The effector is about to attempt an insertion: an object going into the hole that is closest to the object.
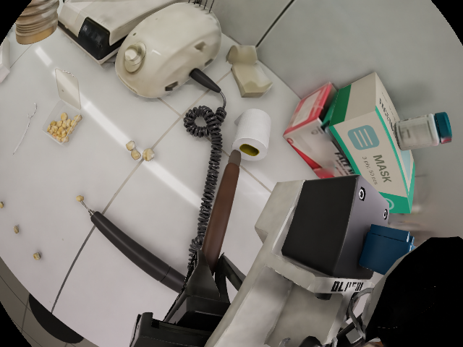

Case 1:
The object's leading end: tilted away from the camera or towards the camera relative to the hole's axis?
Away
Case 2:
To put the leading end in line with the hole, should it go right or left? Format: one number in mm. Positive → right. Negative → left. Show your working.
Leading end at x=237, y=150, hole at x=249, y=150
Gap along the axis ≈ 1.1 mm
Pushed straight in, it lands at x=237, y=149
Its miss has a component of 11.5 px left
Scale that way ≈ 0.82 px/mm
Offset = 11.5 / 0.82 = 14.0 mm
=> 14.0
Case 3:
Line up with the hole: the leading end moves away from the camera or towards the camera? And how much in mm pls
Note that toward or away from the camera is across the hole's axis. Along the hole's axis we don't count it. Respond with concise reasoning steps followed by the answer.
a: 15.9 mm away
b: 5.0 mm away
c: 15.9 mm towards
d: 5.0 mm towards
Leading end at x=237, y=150, hole at x=249, y=150
Gap along the axis ≈ 1.1 mm
Pushed straight in, it lands at x=237, y=149
Its miss has a component of 2.5 px away from the camera
Scale that way ≈ 0.5 px/mm
Offset = 2.5 / 0.5 = 5.0 mm
=> d
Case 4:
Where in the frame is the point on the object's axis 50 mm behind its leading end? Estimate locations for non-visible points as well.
x=228, y=185
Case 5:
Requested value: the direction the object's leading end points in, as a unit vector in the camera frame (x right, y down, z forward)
[0.22, -0.82, 0.52]
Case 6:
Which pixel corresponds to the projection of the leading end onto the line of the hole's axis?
x=249, y=150
